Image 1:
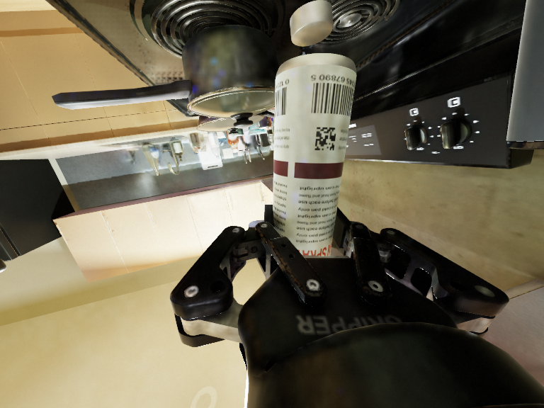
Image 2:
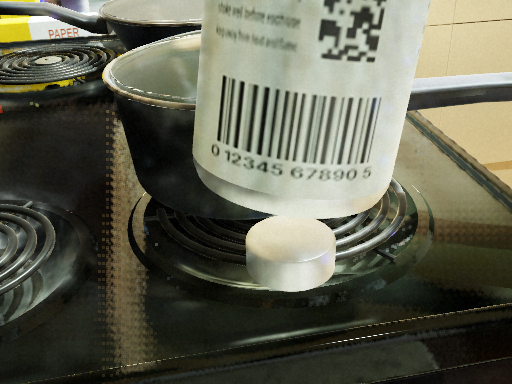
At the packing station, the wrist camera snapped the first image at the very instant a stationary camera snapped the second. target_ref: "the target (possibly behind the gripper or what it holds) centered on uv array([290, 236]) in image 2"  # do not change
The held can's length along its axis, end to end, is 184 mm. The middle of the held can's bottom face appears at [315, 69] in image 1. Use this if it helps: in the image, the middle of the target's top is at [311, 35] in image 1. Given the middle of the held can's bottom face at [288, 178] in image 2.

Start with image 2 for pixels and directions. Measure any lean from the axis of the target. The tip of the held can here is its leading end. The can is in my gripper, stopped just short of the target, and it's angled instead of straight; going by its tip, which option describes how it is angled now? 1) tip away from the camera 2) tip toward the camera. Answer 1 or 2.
2

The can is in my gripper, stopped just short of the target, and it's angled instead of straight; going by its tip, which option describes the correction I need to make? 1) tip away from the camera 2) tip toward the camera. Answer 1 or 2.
1

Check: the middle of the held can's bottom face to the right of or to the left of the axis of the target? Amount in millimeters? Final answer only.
Left, 0.4 mm
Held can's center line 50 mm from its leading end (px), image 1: [308, 147]
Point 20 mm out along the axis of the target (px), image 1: [314, 71]
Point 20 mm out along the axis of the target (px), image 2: [290, 174]
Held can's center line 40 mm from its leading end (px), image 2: [311, 27]
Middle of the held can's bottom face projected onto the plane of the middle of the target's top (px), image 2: [289, 237]
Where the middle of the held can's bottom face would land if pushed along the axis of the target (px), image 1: [312, 35]
